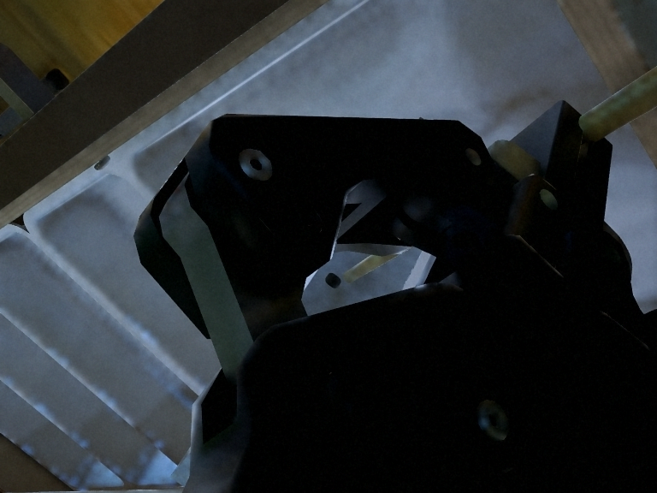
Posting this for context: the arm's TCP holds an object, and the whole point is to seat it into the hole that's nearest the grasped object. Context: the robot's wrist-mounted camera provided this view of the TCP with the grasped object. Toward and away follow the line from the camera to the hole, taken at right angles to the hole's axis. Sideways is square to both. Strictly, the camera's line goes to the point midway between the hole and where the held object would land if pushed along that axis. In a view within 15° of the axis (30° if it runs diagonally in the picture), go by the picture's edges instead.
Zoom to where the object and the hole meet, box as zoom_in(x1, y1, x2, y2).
zoom_in(290, 230, 390, 330)
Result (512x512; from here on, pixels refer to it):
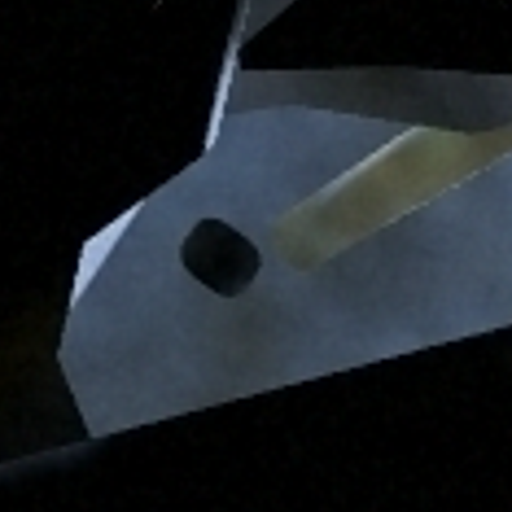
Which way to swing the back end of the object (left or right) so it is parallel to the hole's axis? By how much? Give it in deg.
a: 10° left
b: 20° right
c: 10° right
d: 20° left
a
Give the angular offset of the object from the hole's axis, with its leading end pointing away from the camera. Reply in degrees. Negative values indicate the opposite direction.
6
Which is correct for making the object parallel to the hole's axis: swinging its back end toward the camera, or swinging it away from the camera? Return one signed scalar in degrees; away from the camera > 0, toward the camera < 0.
6
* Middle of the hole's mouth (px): (220,257)
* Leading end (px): (298,240)
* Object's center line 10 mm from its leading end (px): (368,197)
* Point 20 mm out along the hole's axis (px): (338,117)
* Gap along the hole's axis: 4.5 mm
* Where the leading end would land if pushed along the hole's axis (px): (272,270)
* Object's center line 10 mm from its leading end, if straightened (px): (358,171)
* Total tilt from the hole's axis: 11°
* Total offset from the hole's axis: 4.0 mm
